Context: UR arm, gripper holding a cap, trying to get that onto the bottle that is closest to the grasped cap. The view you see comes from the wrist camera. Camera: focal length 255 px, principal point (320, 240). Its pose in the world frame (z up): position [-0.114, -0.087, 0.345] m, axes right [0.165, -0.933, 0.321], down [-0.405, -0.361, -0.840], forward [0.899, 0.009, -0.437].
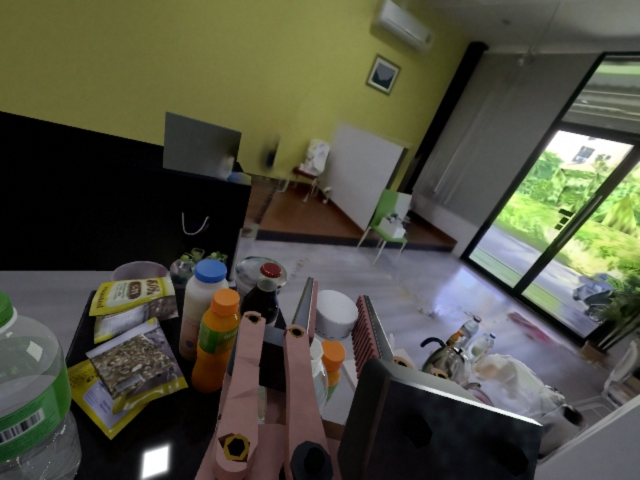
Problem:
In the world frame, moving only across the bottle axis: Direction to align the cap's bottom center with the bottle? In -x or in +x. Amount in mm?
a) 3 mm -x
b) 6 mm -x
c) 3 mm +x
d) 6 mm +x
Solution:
d
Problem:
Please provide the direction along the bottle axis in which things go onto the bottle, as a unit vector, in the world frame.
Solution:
[0.00, 0.00, -1.00]
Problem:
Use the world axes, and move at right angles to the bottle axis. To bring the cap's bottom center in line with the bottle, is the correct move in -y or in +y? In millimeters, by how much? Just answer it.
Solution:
+y, 5 mm
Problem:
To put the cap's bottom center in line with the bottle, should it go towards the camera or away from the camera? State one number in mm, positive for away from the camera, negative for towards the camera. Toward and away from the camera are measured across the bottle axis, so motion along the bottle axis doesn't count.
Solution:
5
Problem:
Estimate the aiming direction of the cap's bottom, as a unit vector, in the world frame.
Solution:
[-0.01, -0.01, -1.00]
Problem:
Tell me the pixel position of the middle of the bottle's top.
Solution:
(307, 347)
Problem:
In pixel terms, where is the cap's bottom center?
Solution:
(328, 322)
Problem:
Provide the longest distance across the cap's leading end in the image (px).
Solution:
47 px
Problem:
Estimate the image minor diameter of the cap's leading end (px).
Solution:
32 px
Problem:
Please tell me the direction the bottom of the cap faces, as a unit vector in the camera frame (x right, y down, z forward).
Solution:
[-0.31, 0.85, 0.43]
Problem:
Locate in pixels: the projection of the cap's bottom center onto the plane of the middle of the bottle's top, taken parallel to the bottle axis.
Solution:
(312, 356)
